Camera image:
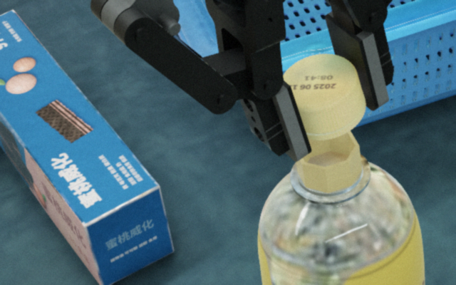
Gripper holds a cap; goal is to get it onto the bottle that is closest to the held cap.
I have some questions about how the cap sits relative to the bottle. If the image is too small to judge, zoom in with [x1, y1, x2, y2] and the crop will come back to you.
[250, 20, 400, 170]
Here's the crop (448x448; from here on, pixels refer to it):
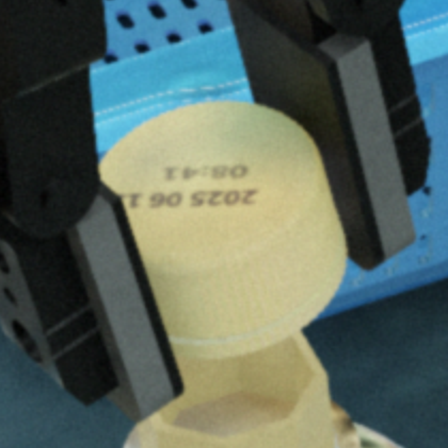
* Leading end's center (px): [227, 271]
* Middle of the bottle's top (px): [228, 378]
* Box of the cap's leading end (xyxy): [109, 185, 347, 360]
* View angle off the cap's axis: 46°
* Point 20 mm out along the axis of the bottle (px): [212, 264]
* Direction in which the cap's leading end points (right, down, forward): [0.25, 0.67, 0.70]
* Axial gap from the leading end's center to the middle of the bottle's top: 20.3 mm
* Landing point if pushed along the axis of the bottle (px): [243, 387]
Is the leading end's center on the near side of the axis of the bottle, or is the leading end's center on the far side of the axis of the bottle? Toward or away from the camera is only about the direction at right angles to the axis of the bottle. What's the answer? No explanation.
Near side
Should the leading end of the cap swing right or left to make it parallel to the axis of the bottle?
Left
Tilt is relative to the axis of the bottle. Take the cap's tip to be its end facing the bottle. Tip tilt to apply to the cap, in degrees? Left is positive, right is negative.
+6°
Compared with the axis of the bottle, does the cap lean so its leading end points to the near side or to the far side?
Far side
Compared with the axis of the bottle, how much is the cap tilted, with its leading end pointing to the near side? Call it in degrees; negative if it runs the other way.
-3
